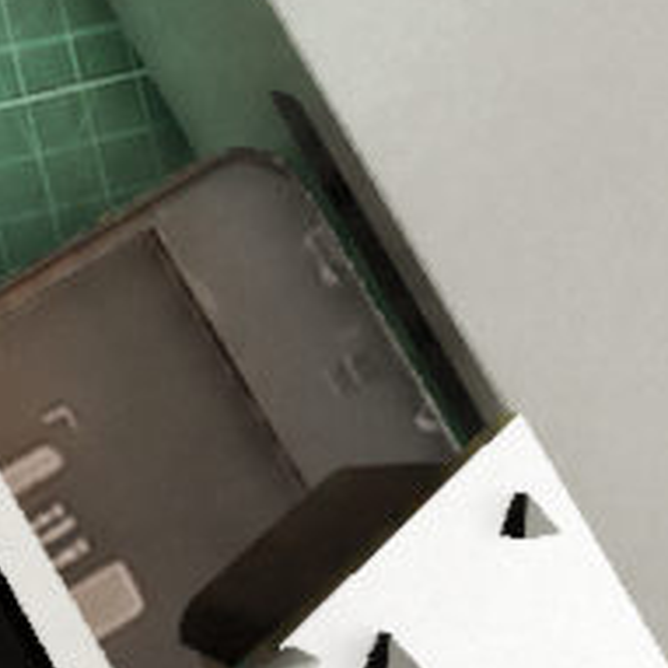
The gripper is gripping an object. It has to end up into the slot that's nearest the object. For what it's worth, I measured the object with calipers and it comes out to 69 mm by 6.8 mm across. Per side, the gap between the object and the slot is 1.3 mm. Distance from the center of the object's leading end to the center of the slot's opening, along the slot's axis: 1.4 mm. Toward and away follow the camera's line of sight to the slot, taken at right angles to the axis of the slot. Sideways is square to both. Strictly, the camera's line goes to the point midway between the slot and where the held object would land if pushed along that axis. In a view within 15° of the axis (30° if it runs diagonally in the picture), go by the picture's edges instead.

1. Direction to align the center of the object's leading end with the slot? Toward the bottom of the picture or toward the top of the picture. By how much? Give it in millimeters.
Up, 0.4 mm

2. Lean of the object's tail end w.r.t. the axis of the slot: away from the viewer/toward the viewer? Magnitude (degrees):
0 degrees

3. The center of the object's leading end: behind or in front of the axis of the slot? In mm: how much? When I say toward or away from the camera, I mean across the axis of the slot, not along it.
Behind, 5.2 mm

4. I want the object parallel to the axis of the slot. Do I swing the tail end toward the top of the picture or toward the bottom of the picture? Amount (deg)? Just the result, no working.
Up, 1 degree

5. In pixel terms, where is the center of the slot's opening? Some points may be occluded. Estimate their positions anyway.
(418, 329)

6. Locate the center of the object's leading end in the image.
(400, 343)

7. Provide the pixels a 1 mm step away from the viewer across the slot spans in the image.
2.3

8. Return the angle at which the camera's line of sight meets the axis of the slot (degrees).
73 degrees

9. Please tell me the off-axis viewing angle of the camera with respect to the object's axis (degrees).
74 degrees

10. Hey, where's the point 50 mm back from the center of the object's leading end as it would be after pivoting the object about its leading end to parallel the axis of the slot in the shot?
(77, 540)

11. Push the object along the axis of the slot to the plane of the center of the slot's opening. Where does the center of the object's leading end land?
(409, 338)

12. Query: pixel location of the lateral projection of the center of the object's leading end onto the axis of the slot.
(409, 335)

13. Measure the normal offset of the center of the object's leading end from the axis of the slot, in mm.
5.2 mm
